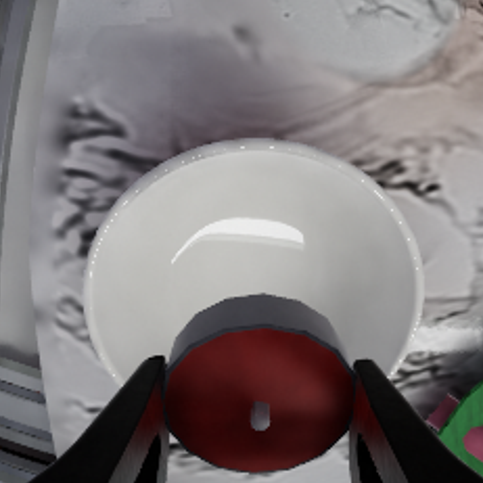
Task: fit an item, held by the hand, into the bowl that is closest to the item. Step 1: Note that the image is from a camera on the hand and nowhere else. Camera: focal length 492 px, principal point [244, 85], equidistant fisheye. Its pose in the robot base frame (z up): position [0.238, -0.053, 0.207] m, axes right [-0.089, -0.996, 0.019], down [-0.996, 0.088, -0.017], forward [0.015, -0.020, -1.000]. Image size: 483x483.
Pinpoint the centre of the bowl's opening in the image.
[255, 314]
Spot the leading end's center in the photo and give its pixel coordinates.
[258, 370]
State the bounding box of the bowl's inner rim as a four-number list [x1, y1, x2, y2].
[91, 150, 416, 438]
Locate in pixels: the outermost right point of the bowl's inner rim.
[417, 291]
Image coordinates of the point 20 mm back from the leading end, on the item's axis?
[260, 426]
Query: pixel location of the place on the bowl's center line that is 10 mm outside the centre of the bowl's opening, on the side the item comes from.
[257, 327]
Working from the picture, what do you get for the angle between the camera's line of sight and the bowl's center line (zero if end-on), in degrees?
26 deg
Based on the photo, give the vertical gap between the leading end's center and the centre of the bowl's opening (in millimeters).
58.3 mm
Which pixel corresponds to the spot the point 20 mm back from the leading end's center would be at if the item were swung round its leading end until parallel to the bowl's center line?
[262, 425]
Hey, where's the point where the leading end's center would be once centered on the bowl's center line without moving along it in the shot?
[265, 418]
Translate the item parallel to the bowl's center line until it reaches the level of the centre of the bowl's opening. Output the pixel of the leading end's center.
[250, 277]
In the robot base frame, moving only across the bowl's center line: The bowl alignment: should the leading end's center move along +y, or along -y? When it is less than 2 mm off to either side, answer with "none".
none
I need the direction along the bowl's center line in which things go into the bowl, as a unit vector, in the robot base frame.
[0.00, 0.00, -1.00]
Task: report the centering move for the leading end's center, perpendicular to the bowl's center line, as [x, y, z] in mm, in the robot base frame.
[-13.8, -0.7, 0.0]
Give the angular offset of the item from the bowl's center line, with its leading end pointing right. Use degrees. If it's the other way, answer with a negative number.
1
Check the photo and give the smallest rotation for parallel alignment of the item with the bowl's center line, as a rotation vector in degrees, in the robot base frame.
[1, 0, 0]
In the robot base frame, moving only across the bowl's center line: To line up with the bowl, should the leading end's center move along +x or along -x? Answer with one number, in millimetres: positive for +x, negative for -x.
-13.8
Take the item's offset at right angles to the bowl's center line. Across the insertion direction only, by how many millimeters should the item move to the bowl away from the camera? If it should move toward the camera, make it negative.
+13.8 mm
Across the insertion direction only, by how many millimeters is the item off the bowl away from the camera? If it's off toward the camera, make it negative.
-13.8 mm
